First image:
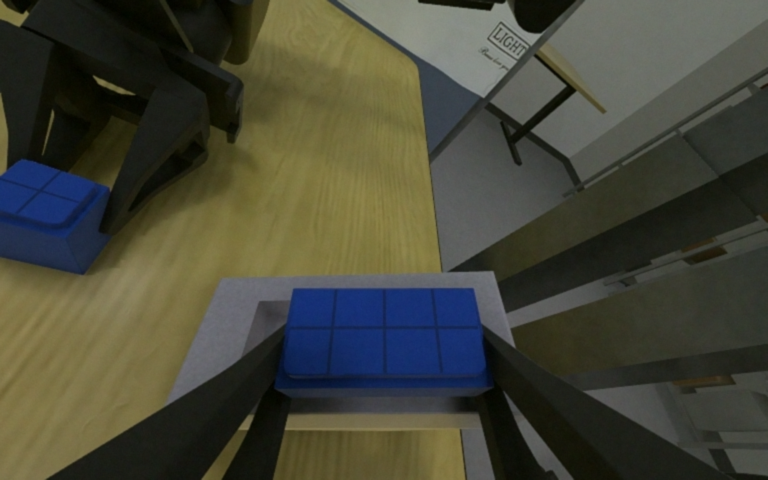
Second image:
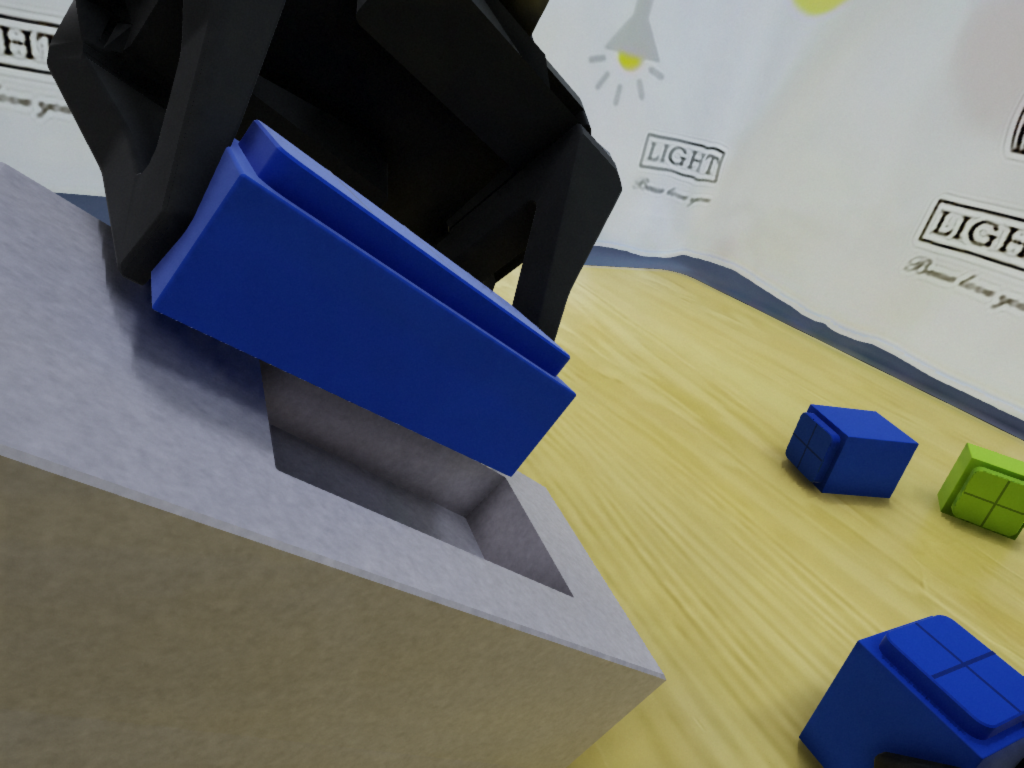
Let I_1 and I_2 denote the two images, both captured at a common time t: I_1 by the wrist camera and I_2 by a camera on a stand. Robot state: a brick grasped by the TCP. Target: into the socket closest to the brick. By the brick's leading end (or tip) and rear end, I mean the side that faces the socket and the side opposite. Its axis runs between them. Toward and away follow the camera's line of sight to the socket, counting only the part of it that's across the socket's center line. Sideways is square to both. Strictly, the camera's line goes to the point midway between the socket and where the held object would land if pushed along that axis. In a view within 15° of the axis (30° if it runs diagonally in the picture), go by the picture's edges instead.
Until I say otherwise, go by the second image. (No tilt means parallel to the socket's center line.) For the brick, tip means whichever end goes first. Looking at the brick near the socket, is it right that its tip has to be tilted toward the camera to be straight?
No
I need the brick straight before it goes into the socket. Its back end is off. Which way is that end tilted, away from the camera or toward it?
Away from the camera.
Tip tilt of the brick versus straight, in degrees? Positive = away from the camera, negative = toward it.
-2°
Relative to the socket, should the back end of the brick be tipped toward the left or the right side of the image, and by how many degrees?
Toward the right side, 6 degrees
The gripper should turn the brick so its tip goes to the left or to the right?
So the tip goes to the left.
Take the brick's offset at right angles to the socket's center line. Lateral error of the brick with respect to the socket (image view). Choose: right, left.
Left
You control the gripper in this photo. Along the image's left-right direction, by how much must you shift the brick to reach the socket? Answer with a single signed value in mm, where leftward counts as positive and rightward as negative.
-23.7 mm
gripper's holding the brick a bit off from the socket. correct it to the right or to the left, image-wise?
to the right
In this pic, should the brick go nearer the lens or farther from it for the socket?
Farther
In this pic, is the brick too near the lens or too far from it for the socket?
Too near
